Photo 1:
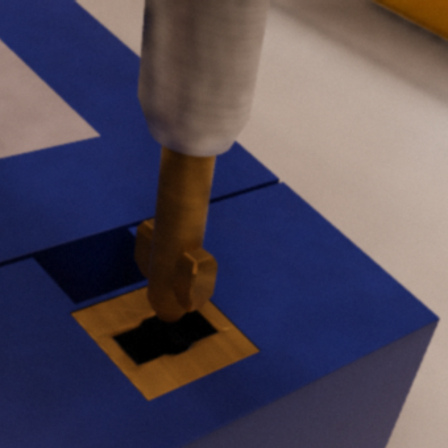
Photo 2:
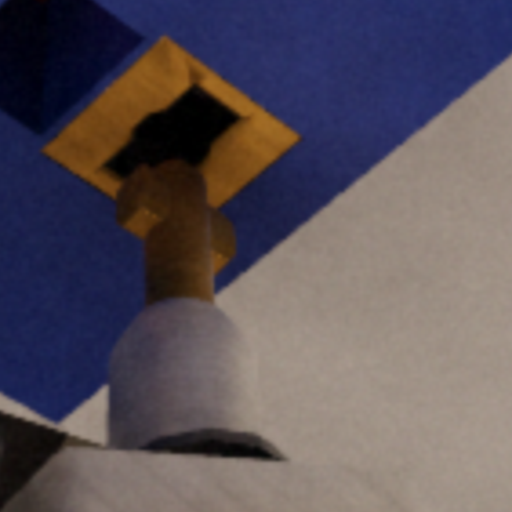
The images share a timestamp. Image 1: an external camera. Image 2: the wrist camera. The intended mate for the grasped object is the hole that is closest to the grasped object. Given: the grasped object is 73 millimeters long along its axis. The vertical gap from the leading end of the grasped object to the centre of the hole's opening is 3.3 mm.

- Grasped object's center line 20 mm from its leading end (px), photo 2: [179, 300]
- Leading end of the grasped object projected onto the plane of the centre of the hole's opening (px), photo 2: [173, 149]
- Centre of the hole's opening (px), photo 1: [166, 331]
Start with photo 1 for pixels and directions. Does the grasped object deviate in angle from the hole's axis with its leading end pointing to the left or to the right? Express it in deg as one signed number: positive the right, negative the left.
-1
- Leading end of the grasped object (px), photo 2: [173, 170]
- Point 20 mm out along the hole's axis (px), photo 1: [179, 207]
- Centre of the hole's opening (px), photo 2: [172, 144]
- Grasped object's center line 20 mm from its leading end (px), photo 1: [185, 178]
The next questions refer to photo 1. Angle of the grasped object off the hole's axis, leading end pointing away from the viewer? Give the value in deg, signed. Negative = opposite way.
-5
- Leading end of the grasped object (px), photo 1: [168, 316]
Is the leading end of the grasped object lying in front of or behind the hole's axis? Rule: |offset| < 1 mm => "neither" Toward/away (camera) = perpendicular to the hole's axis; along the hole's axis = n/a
neither
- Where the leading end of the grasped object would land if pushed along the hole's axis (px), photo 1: [166, 334]
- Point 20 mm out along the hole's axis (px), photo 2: [177, 285]
